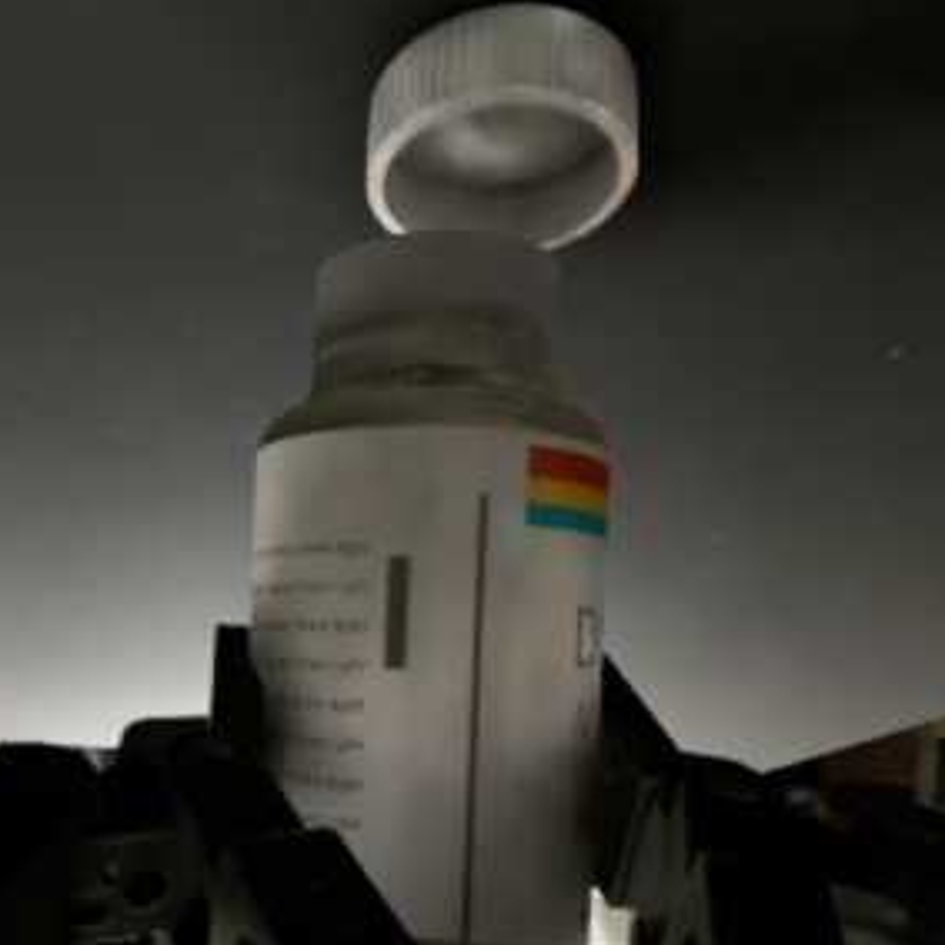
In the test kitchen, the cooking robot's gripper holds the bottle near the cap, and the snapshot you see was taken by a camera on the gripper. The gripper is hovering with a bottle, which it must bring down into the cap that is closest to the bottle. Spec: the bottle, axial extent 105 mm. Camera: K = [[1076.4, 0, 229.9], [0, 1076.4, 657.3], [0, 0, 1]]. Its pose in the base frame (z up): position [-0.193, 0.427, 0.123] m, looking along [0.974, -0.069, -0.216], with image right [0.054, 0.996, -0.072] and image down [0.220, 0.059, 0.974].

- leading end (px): (436, 276)
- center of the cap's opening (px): (497, 185)
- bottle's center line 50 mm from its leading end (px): (422, 619)
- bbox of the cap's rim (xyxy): [381, 102, 619, 252]
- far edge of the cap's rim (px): (493, 253)
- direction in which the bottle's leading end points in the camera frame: [0.04, -1.00, -0.01]
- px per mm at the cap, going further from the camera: 4.3
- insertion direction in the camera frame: [0.07, -0.97, 0.22]
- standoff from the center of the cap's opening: 17.8 mm
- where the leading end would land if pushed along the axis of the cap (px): (440, 169)
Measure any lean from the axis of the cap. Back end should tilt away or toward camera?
toward
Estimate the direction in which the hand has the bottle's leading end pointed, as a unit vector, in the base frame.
[-0.23, -0.02, -0.97]
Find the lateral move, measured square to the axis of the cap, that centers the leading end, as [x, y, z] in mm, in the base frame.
[3.3, 9.1, 0.0]
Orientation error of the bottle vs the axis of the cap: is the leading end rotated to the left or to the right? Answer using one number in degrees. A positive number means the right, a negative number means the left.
1
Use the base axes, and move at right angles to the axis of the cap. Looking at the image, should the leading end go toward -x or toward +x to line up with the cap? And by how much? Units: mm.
+x, 3.3 mm
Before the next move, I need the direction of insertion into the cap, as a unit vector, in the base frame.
[0.00, 0.00, -1.00]
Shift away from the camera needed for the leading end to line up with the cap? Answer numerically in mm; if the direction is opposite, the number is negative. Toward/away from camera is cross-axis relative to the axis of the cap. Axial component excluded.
4.5
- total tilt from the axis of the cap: 13°
